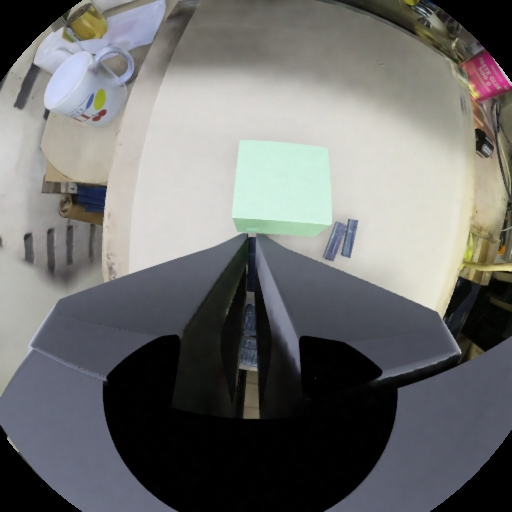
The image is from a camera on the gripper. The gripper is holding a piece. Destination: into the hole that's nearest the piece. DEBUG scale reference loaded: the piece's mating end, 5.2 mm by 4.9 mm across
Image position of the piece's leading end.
(252, 238)
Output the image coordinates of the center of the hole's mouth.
(252, 229)
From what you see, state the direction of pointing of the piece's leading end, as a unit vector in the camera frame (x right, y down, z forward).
[-0.04, -0.99, 0.12]
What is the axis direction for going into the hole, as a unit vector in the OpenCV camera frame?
[0.06, -0.99, 0.11]
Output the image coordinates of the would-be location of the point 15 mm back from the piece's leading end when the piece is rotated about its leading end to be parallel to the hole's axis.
(249, 272)
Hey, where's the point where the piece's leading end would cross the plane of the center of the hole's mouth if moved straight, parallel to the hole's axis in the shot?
(252, 231)
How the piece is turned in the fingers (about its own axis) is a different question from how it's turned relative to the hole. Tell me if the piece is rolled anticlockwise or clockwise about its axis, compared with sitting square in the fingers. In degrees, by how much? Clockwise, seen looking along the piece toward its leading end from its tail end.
Unclear from this view: somewhere between 36 degrees clockwise and 3 degrees anticlockwise. I'd look again from closer, or from another side.
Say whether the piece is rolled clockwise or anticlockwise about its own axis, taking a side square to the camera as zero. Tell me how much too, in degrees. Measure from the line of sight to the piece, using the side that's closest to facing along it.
Can't tell exactly from this view: probably between 9 degrees clockwise and 31 degrees anticlockwise. I'd look again from closer, or from another side.
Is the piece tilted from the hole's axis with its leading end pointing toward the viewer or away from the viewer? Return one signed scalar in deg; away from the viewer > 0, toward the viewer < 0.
1
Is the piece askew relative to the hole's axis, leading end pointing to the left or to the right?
Left
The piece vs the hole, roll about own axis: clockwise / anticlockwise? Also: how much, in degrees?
Hard to tell from this view: somewhere between 8 degrees clockwise and 31 degrees anticlockwise. A closer look or another angle would help.
